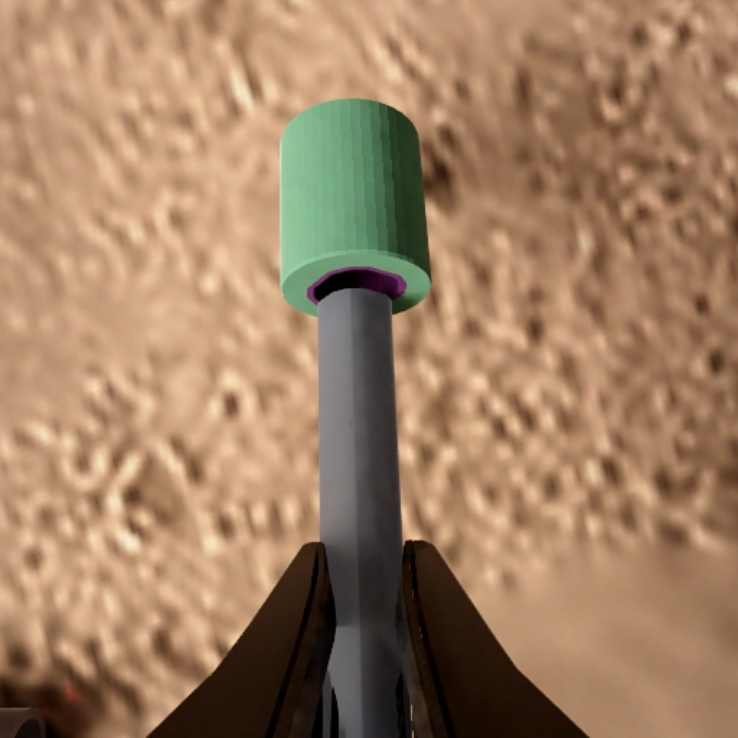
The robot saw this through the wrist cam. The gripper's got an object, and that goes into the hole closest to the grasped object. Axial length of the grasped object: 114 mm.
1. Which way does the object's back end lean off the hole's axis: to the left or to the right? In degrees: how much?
left, 1°
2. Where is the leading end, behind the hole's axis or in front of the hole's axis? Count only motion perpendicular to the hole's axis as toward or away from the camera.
behind
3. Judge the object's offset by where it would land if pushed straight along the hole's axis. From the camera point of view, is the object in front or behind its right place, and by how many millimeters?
Behind, 4.0 mm
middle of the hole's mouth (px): (356, 291)
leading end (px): (354, 304)
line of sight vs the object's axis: 66°
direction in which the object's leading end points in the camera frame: [-0.03, -0.95, 0.32]
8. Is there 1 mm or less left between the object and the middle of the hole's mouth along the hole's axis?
yes
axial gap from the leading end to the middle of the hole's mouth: 0.5 mm
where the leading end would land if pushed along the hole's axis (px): (354, 301)
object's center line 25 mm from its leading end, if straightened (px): (360, 450)
